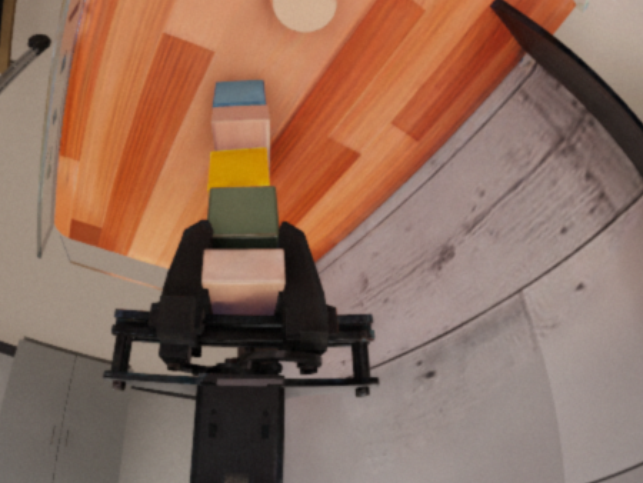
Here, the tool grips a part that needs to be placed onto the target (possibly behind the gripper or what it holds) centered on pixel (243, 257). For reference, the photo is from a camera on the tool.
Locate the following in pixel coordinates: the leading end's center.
(244, 268)

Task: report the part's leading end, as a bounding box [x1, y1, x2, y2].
[203, 247, 284, 285]

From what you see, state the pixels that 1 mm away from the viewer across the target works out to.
1.3

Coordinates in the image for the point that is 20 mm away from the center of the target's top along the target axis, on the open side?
(243, 299)

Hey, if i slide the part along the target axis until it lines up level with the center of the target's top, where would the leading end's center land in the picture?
(244, 251)

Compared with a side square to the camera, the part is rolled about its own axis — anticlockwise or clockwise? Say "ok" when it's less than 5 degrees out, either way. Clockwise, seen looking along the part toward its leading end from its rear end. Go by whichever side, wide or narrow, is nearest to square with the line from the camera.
ok

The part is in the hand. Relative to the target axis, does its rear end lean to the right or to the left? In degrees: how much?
0 degrees

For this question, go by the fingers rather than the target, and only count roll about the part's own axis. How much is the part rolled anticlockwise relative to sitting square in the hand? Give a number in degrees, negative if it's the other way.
2

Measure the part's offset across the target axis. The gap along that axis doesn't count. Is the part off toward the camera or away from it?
toward

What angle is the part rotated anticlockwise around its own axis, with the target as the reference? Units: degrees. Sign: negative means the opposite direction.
-1
